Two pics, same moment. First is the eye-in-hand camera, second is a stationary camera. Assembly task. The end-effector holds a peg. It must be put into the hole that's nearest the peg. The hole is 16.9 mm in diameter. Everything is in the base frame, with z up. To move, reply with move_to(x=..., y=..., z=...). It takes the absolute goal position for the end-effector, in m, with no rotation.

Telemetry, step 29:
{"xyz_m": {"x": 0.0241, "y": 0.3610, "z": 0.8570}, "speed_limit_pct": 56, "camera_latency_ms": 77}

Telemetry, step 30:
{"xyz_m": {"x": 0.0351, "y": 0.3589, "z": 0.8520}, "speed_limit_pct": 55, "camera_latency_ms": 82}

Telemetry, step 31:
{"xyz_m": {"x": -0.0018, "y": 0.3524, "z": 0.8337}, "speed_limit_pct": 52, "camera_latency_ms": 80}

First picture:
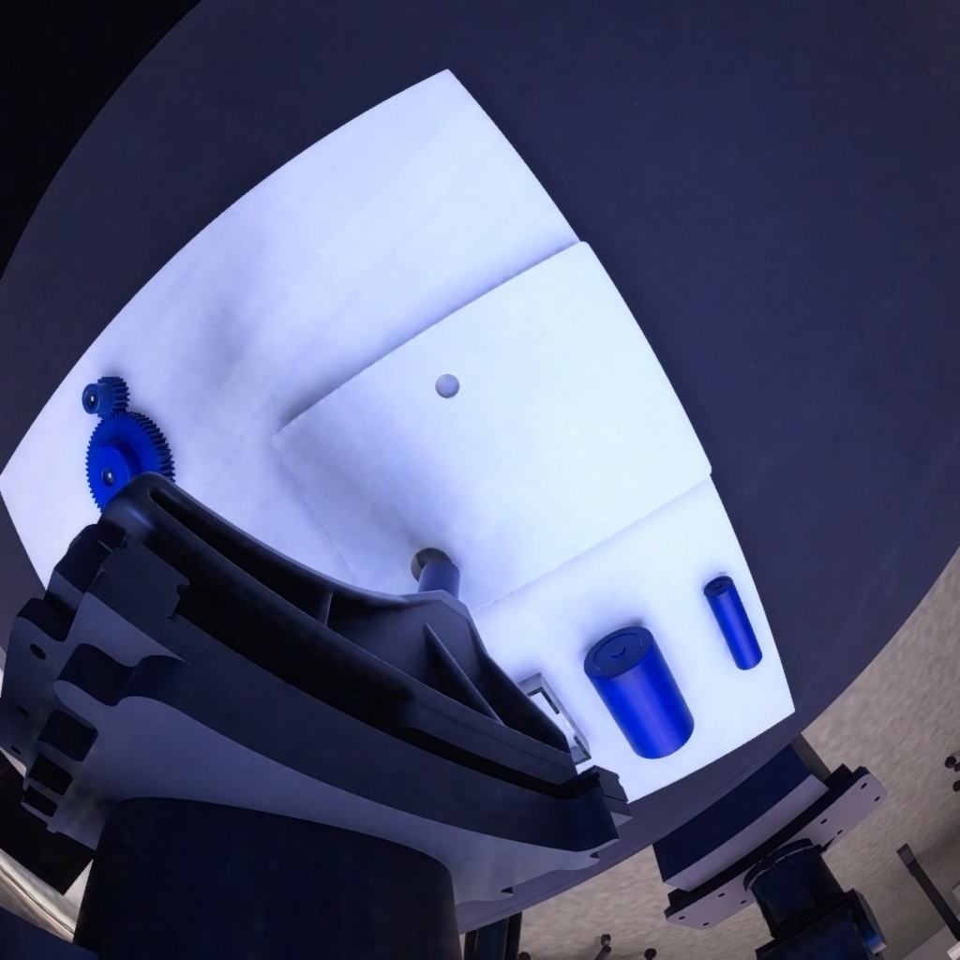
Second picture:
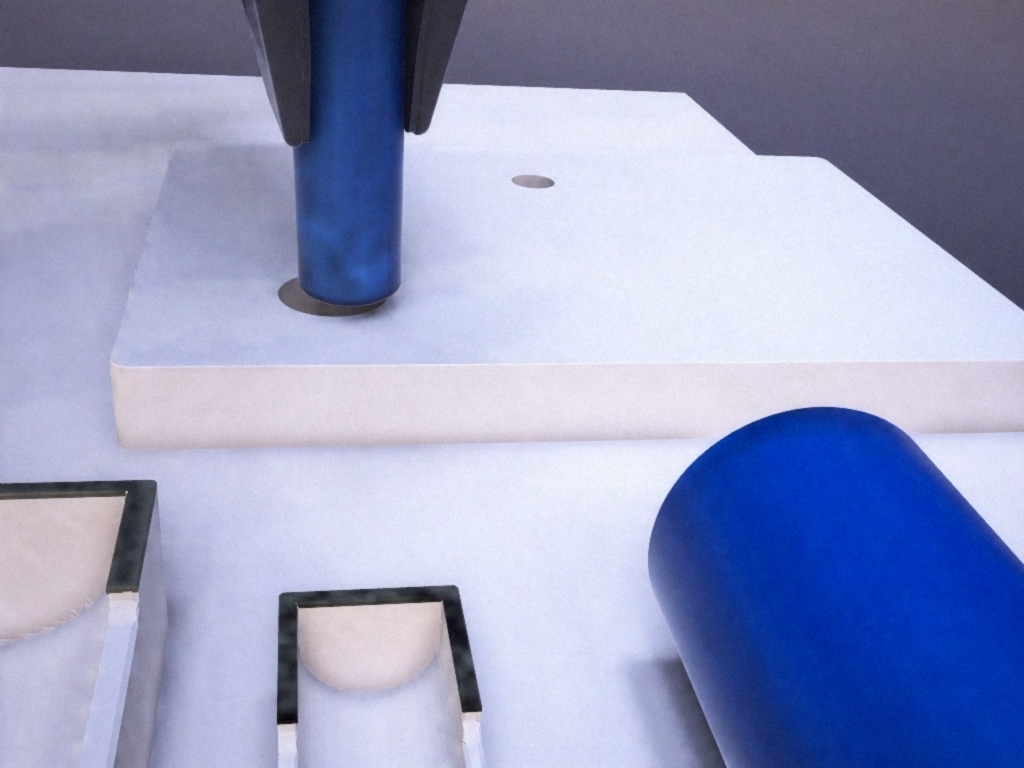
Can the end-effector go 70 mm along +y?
move_to(x=-0.0018, y=0.4224, z=0.8337)

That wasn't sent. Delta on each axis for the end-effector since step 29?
{"x": -0.0259, "y": -0.0086, "z": -0.0233}
